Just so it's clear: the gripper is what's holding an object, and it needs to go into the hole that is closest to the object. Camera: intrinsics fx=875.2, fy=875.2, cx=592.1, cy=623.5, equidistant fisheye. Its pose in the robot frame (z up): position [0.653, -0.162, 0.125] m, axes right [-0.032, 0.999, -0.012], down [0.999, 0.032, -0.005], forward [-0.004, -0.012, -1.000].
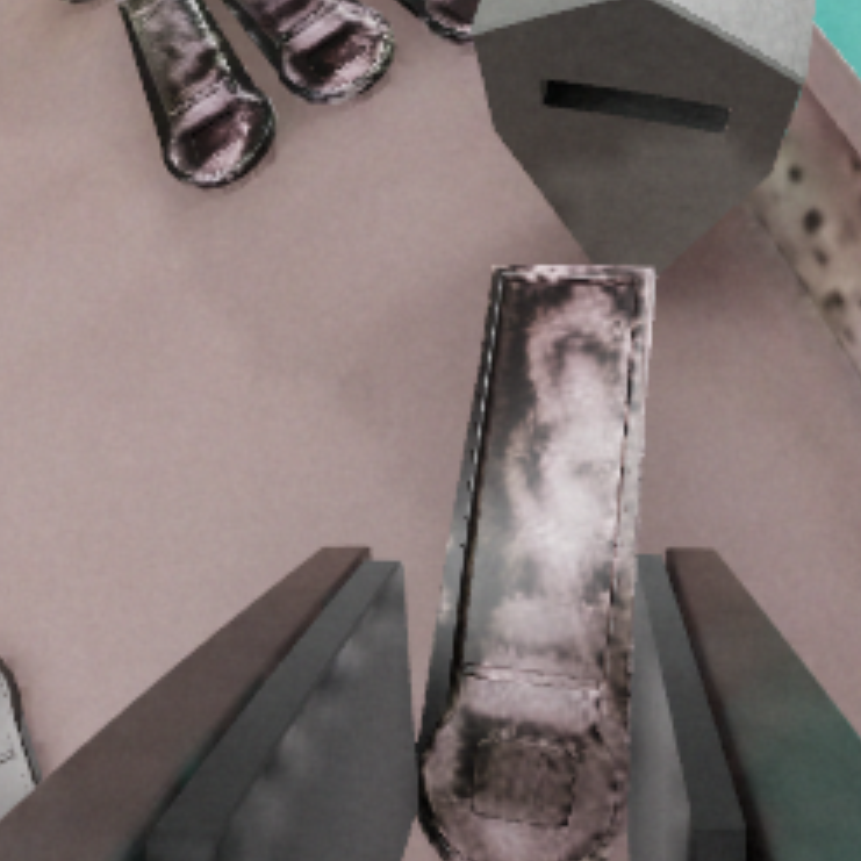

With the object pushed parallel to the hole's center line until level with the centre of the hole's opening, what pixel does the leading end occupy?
(601, 146)

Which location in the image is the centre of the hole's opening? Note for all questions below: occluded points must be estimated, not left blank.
(633, 105)

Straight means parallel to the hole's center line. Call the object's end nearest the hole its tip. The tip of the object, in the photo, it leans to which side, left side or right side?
left

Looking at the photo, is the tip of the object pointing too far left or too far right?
It's pointing too far left.

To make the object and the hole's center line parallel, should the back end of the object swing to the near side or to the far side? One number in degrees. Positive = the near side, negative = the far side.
0

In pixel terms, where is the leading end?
(574, 269)

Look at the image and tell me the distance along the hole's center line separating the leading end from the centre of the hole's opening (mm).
14

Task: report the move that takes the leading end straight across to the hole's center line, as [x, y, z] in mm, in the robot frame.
[0.4, 2.8, 8.1]

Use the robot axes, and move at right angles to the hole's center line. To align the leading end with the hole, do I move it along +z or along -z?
+z

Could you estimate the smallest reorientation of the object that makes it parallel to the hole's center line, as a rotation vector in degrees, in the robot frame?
[0, -1, -5]

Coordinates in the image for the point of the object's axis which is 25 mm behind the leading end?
(544, 542)

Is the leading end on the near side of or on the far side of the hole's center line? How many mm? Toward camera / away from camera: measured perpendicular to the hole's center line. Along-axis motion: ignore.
8 mm to the far side

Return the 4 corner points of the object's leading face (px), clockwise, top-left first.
(492, 263), (652, 265), (656, 278), (500, 275)

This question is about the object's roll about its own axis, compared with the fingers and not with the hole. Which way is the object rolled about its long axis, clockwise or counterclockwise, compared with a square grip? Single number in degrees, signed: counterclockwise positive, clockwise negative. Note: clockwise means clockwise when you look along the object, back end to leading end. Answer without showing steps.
11

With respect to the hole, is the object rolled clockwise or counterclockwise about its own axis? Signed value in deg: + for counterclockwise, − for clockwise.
9

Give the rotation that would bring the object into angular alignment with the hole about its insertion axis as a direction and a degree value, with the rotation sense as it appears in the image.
clockwise 9 deg

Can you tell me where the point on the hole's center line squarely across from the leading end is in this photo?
(604, 236)

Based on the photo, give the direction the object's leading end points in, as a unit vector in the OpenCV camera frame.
[0.10, -1.00, -0.01]

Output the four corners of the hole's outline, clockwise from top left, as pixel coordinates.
(538, 78), (730, 108), (724, 134), (542, 105)
